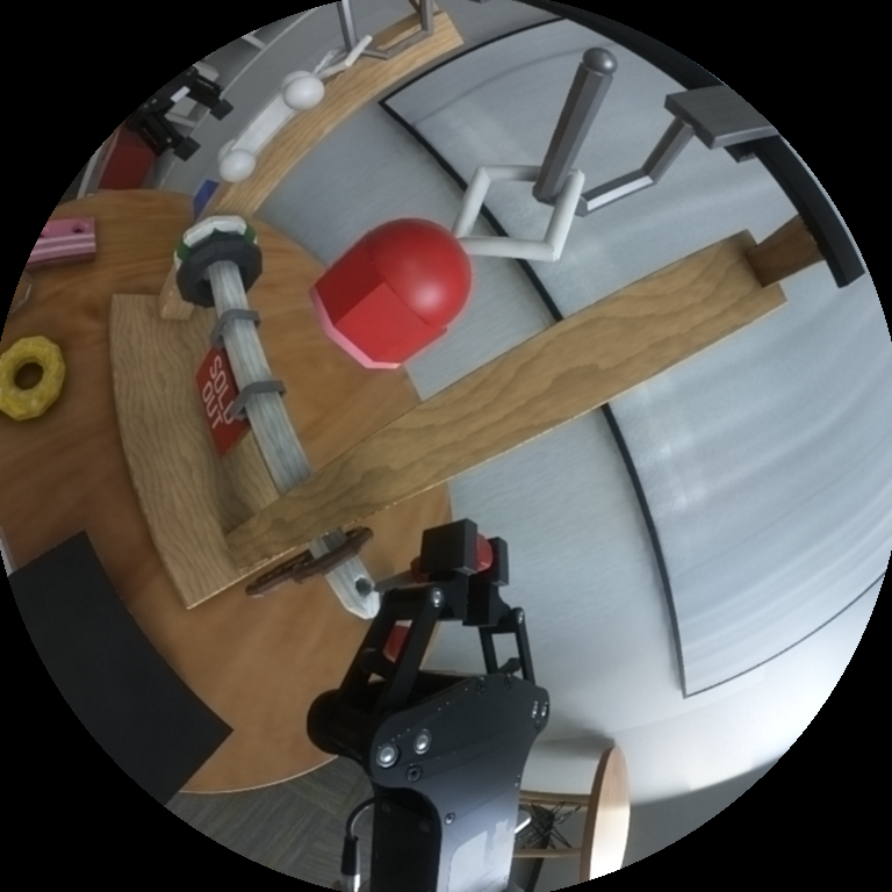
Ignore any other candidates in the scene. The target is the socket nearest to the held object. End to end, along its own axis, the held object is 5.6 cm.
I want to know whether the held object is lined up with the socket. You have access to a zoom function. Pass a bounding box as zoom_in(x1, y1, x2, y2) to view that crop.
zoom_in(310, 520, 430, 640)
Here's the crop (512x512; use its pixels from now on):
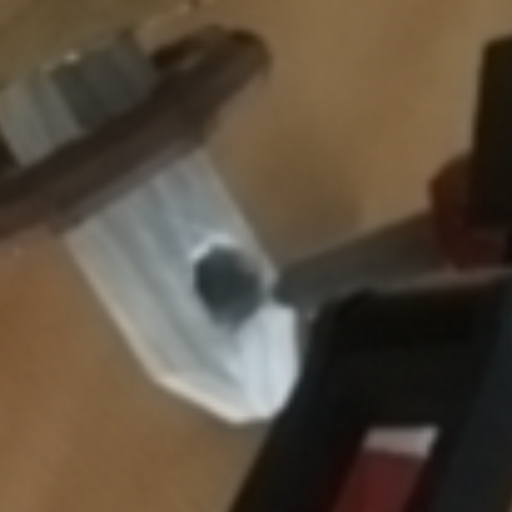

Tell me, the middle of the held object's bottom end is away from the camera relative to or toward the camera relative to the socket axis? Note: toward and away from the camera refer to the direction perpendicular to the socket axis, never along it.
away

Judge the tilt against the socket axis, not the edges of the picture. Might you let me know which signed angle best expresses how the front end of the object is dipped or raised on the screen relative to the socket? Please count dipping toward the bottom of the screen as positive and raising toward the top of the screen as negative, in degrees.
+5°

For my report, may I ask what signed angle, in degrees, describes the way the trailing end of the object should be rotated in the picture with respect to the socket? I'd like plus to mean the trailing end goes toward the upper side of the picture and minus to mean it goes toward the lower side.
-5°

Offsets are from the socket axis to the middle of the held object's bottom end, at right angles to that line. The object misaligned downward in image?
Yes
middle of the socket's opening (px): (227, 278)
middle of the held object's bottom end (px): (279, 296)
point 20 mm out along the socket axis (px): (363, 246)
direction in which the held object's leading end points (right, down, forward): [-0.79, 0.49, 0.38]
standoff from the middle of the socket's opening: 5 mm
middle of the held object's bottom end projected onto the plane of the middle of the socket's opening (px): (249, 302)
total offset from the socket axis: 4 mm
